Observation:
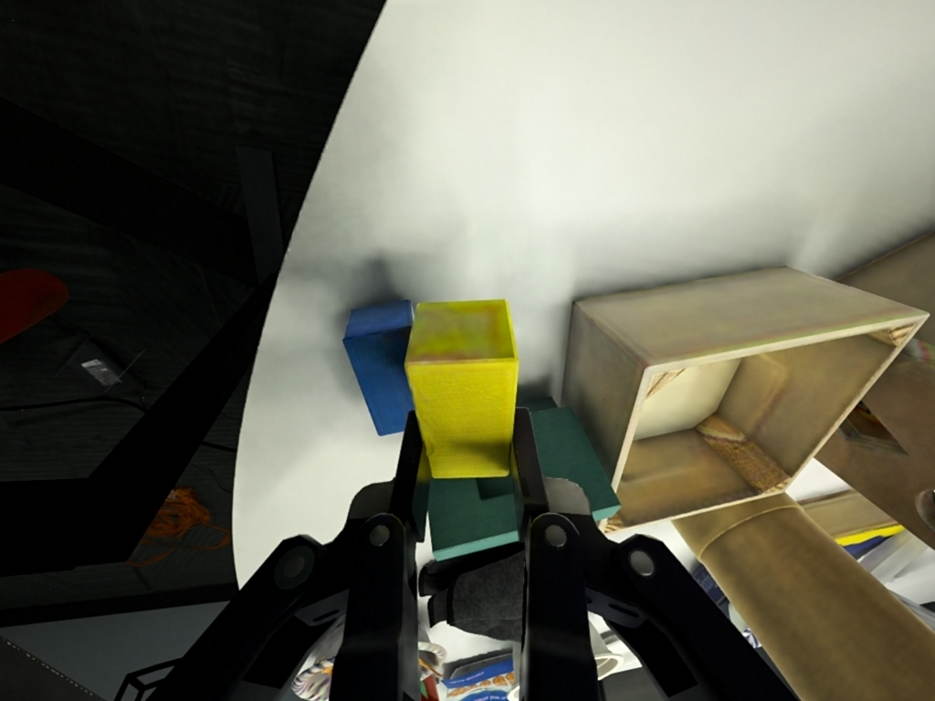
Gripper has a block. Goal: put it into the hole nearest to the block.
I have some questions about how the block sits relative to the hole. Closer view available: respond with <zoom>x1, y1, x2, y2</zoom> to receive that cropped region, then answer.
<zoom>270, 300, 620, 650</zoom>
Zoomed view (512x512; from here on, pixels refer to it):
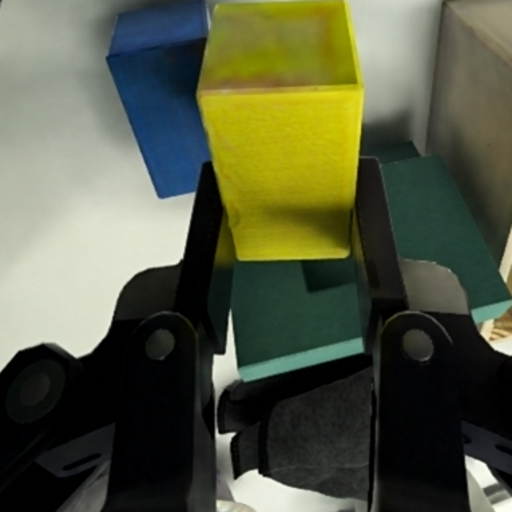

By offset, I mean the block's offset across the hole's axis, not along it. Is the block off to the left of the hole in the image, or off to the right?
It's off to the left.

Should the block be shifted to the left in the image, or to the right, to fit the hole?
It should be shifted to the right.

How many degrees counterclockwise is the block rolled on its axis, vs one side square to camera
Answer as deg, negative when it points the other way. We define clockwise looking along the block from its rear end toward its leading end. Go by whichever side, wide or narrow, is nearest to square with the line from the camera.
-4

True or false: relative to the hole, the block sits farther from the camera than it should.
False

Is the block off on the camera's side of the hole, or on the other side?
the camera's side

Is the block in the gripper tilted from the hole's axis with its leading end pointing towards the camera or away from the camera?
towards

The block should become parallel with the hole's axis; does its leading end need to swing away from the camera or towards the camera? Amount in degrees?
away, 6°

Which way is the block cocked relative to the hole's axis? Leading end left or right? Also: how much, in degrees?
0°

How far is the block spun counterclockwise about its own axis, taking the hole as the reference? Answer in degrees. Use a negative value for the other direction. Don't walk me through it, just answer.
-11

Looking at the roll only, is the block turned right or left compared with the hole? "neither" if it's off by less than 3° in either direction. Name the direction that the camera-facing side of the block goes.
left

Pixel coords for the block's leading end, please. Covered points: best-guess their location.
(292, 212)

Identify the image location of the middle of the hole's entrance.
(341, 238)

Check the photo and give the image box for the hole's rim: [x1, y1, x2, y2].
[288, 190, 400, 293]

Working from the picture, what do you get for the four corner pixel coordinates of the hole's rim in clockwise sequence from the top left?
(288, 208), (370, 190), (400, 271), (307, 293)

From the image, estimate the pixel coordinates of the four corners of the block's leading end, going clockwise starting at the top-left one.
(243, 171), (340, 168), (349, 259), (235, 262)

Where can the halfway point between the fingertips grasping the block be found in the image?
(291, 179)

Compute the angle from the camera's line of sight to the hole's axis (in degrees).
23°

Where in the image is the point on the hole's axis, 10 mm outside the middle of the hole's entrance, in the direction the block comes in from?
(342, 225)

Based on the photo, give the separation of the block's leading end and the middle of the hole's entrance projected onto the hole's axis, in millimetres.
36 mm

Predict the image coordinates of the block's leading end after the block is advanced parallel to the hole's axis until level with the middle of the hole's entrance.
(297, 261)

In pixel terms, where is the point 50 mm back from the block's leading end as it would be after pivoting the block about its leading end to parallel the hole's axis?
(280, 94)

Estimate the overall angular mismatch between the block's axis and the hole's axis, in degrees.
6°
